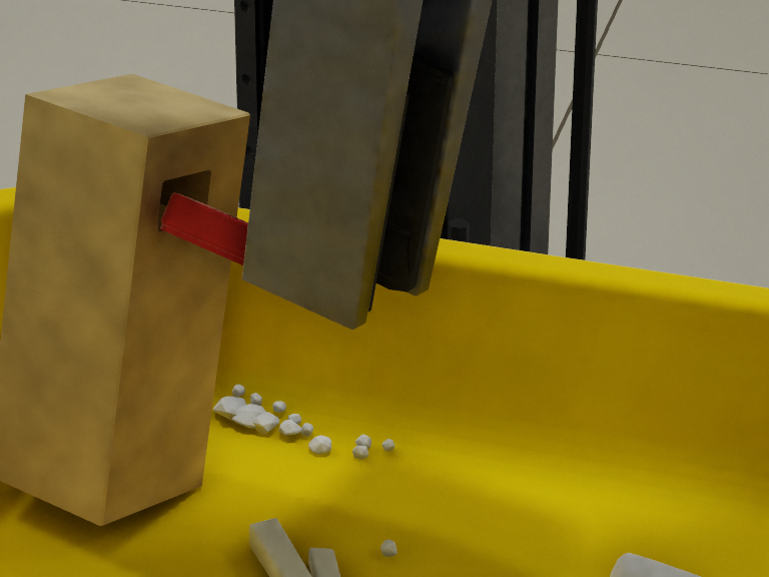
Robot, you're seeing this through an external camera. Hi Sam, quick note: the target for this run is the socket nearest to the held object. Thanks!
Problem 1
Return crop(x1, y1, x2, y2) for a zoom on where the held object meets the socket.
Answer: crop(90, 100, 330, 340)
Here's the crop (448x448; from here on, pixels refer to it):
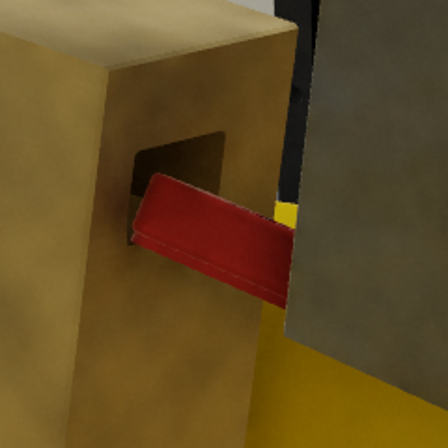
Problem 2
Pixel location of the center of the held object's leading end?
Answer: (153, 209)
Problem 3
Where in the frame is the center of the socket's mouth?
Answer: (175, 187)
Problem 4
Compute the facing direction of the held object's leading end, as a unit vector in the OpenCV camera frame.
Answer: [-0.81, -0.35, 0.48]
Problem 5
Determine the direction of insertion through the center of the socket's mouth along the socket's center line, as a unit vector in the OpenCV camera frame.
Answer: [-0.81, -0.30, 0.51]
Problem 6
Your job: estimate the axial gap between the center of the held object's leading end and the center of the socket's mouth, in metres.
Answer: 0.0024 m
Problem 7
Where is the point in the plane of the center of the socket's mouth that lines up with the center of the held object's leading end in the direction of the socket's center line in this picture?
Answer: (135, 202)
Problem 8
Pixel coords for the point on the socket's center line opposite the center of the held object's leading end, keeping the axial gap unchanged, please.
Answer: (193, 194)
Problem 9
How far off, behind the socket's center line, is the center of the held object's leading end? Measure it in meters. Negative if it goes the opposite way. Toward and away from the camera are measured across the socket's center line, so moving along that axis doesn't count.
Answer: -0.0058
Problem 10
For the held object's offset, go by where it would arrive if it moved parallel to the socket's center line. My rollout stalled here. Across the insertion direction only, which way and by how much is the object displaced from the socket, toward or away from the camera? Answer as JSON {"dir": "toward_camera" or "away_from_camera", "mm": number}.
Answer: {"dir": "toward_camera", "mm": 5.8}
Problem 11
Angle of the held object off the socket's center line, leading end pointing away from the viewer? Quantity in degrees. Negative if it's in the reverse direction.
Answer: -2
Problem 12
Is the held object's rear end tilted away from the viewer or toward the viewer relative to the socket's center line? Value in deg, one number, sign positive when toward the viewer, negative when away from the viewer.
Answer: -2
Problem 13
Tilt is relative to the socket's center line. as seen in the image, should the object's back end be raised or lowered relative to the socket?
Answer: it should be raised.
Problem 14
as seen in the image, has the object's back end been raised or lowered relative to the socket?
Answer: it's been lowered.
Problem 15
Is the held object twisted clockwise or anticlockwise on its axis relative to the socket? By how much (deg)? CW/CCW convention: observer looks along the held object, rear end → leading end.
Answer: Clockwise, 22°
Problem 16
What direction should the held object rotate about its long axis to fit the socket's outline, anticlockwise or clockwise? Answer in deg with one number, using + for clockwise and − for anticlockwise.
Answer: -22
